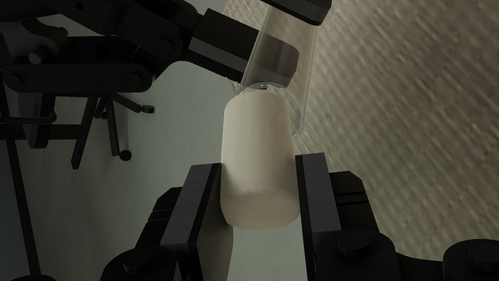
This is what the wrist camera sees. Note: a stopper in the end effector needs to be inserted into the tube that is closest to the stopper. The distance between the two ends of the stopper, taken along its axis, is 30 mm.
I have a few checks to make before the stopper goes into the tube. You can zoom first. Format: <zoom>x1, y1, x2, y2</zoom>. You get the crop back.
<zoom>120, 1, 400, 281</zoom>
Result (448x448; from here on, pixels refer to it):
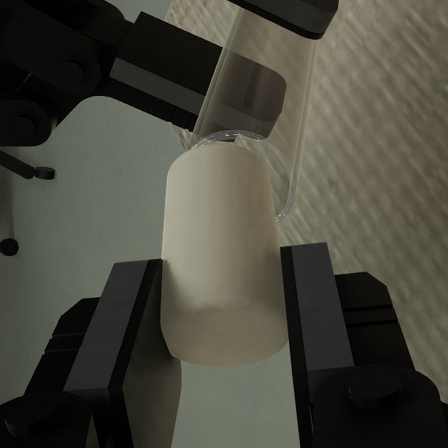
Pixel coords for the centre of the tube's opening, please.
(237, 186)
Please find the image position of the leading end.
(217, 173)
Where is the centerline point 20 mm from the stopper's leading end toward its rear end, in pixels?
(222, 279)
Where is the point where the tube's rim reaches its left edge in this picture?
(185, 172)
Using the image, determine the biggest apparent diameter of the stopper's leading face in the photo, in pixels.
102 px
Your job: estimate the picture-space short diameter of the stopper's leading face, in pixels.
64 px
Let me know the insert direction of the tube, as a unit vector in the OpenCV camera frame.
[0.17, -0.57, 0.80]
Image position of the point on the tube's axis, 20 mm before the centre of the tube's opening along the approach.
(218, 258)
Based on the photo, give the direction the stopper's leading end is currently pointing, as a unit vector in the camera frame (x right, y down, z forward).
[-0.02, -0.81, 0.59]
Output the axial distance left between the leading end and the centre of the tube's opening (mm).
4.0 mm
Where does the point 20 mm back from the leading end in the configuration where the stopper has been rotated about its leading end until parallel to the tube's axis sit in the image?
(195, 247)
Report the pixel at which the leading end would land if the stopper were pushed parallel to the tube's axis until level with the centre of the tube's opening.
(221, 160)
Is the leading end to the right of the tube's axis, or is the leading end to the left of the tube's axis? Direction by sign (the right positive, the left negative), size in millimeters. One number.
-3.6
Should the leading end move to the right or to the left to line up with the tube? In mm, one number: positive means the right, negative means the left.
3.6
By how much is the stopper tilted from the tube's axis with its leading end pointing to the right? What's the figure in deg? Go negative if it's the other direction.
-14
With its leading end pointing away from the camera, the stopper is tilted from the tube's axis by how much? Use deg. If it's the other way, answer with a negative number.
-16
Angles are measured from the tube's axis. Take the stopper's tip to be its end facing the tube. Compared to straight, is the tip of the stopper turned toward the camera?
Yes
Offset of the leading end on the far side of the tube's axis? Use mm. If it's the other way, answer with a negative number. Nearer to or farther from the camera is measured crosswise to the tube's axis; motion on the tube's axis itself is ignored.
-4.0
